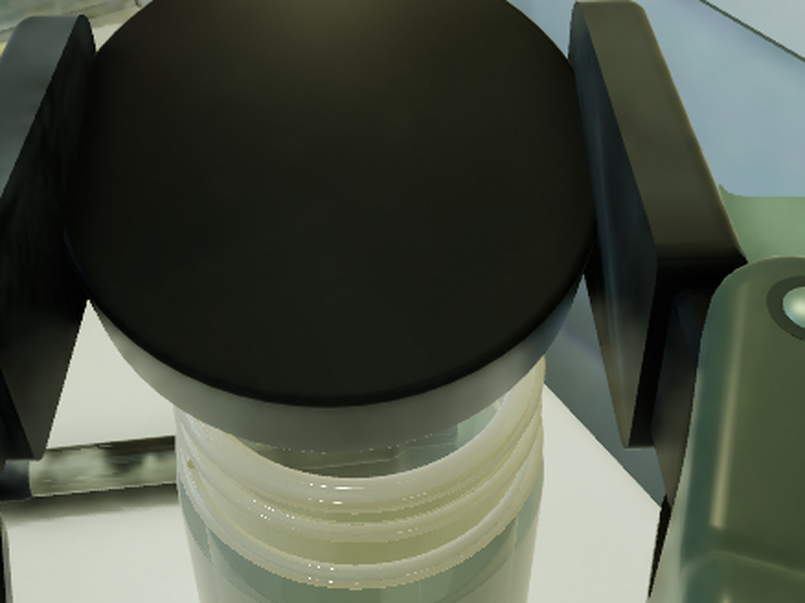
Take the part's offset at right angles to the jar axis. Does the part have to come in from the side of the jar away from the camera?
No
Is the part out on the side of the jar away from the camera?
No
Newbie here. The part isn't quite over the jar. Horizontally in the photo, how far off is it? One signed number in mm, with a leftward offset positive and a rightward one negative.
+2.0 mm
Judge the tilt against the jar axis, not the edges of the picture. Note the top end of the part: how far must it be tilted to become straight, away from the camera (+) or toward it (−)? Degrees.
20°
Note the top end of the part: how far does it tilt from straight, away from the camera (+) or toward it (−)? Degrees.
-20°
